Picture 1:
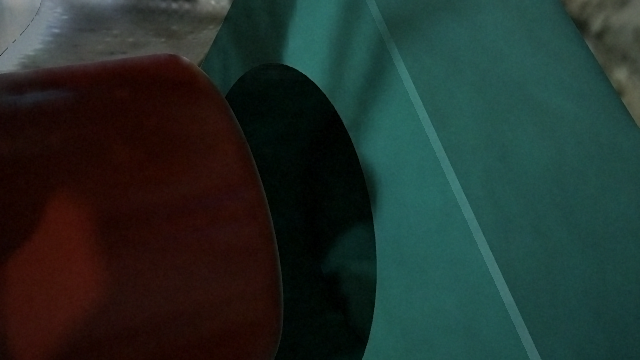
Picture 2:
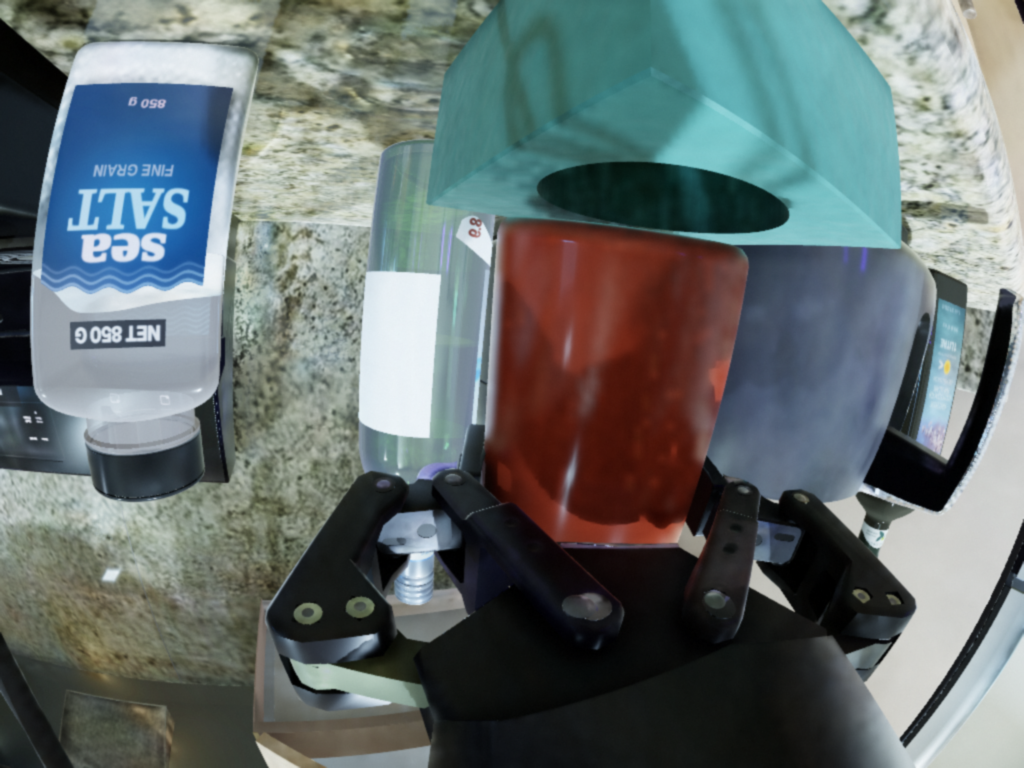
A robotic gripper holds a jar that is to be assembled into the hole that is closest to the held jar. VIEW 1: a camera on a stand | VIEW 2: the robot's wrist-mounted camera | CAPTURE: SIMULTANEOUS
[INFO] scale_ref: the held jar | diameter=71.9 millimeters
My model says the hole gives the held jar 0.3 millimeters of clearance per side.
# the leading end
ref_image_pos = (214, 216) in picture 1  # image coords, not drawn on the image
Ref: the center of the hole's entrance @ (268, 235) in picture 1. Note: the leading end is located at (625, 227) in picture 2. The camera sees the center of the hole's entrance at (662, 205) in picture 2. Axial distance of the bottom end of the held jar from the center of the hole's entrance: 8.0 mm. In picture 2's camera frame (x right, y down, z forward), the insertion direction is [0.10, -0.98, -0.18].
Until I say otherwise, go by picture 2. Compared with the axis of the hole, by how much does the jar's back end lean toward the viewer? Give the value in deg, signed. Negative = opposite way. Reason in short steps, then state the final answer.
If it were straight, the jar would be seen about 79° from end-on
It's seen about 90° from end-on
Its back end leans 90 - 79 = 11° away from the viewer, so its leading end points toward the viewer
Answer: -11
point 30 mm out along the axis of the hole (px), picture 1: (126, 254)
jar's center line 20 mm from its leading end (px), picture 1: (122, 241)
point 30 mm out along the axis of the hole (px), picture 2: (653, 307)
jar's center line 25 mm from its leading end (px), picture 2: (615, 311)
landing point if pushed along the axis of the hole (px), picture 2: (627, 200)
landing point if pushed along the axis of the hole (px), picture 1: (247, 213)

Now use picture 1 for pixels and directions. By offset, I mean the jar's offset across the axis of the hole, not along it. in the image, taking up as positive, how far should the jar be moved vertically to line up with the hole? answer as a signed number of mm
-5.4 mm

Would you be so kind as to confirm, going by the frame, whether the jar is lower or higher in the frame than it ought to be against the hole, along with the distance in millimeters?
Higher, 5.4 mm
